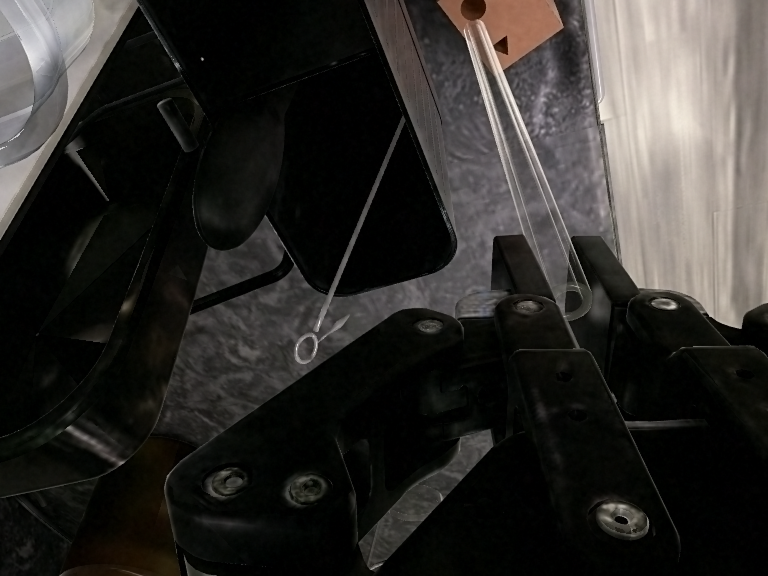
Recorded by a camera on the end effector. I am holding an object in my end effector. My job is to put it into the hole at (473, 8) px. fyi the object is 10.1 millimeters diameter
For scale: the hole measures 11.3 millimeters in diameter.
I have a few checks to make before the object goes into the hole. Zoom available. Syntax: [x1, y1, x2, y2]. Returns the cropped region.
[430, 0, 530, 100]
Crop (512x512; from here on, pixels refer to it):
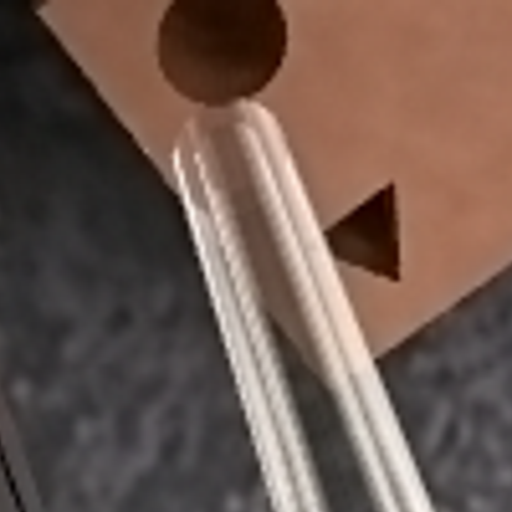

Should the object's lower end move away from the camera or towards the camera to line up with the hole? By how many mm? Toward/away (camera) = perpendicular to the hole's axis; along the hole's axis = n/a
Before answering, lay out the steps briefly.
Leading end at [230, 157], hole at [221, 41]
Gap along the axis ≈ 0.8 mm
Pushed straight in, it lands at [229, 153]
Its miss has a component of 111.6 px away from the camera
Scale that way ≈ 11.18 px/mm
Offset = 111.6 / 11.18 = 10.0 mm
=> towards, 10.0 mm

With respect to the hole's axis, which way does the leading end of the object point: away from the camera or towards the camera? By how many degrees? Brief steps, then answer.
Leading end at [230, 157]
50 mm back along its center line: [292, 336]
If it were straight, that would be at [267, 418]
The difference has a component of 72.5 px towards the camera
At about 11.96 px/mm, that's 72.5 / 11.96 = 6.1 mm
Its tail end leans asin(6.1 / 50) = 7° that way, so its leading end points away from the camera
=> away, 7°

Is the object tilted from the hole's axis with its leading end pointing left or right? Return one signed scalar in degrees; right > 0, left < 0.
-3
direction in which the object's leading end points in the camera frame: [0.01, -0.58, 0.82]
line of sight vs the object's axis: 16°
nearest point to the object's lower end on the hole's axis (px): [222, 45]
